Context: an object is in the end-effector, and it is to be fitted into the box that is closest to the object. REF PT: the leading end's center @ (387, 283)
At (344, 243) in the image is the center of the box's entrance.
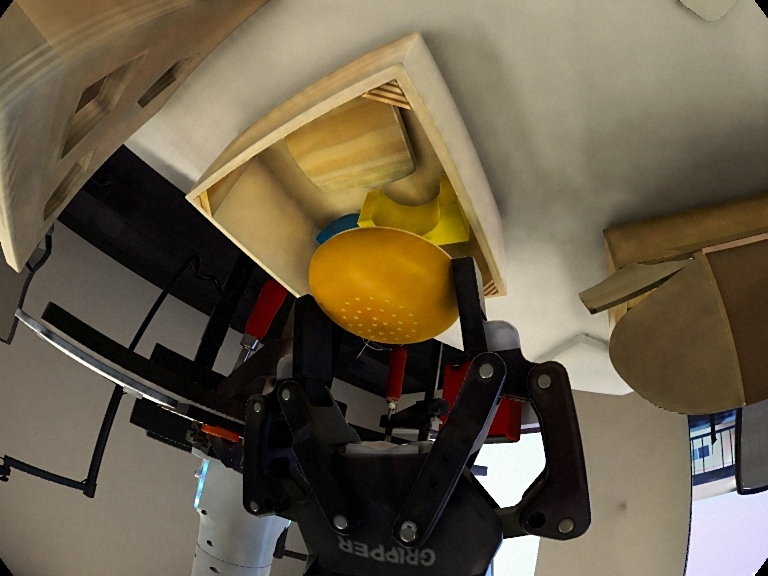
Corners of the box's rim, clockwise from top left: (192, 199), (395, 78), (499, 292), (325, 317)
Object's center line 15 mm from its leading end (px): (381, 309)
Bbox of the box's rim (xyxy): [192, 78, 499, 317]
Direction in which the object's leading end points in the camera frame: [0.19, -0.77, 0.60]
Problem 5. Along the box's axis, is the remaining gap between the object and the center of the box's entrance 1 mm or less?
No
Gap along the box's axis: 19 mm
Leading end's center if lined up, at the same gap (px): (335, 273)
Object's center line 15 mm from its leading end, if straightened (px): (382, 311)
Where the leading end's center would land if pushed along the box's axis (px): (394, 252)
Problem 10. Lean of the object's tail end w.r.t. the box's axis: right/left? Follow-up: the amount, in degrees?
2.2° left
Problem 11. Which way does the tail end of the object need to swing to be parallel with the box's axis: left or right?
Right
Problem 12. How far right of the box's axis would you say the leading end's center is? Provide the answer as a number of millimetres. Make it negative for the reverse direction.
25
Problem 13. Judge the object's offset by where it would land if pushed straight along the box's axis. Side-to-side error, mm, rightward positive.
25 mm
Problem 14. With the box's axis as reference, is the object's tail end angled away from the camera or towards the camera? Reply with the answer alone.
Towards
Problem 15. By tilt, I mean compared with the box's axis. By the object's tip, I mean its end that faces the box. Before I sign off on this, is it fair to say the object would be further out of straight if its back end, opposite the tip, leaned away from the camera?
No
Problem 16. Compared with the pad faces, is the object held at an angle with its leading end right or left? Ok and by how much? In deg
7.0° right
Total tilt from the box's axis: 4.2°
